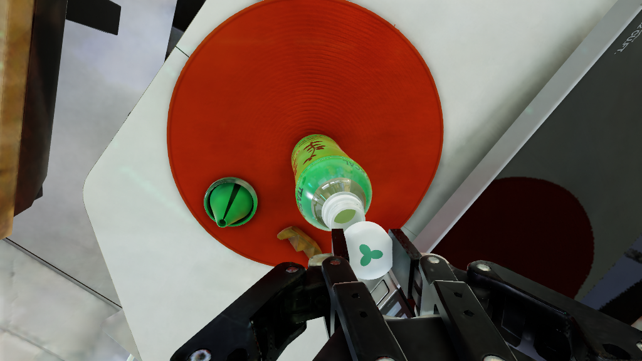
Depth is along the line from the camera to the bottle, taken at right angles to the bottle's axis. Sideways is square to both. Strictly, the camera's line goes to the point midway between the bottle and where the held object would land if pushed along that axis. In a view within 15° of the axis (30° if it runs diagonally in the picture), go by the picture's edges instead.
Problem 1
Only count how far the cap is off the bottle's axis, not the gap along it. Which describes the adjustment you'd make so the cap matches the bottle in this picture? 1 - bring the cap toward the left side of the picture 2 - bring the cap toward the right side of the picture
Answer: 1
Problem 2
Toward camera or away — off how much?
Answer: 3 mm away from the camera.
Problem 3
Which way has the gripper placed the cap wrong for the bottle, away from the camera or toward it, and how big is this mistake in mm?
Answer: Away from the camera, 3 mm.
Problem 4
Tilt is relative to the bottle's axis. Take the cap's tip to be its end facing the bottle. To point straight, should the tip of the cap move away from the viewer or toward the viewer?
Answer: toward
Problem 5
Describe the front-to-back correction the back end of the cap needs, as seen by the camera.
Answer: Leaning away from the camera
